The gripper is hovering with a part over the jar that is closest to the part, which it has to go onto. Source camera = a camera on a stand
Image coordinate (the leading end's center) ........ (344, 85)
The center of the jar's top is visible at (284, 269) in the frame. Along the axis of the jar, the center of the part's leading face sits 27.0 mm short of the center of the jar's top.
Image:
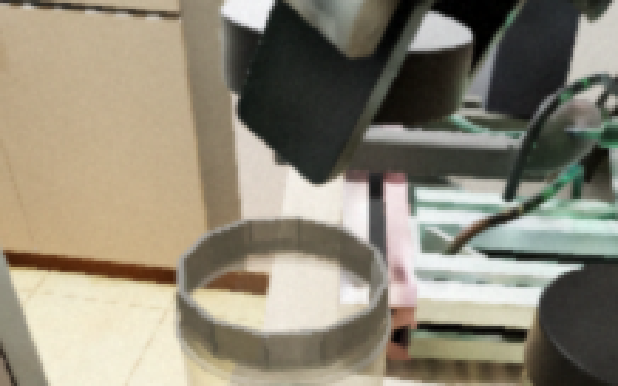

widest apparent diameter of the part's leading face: 242 px
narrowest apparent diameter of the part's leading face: 69 px
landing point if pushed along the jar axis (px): (339, 204)
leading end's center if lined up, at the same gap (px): (281, 141)

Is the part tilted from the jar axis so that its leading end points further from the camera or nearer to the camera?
nearer

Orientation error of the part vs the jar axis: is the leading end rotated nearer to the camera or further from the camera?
nearer

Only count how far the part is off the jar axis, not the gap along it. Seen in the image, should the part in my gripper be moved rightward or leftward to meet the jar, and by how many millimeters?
Leftward, 12 mm

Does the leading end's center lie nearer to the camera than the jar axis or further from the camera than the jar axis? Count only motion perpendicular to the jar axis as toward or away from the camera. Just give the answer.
further

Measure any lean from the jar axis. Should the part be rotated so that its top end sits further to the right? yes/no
no

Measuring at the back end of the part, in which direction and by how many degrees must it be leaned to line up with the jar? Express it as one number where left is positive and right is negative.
+2°
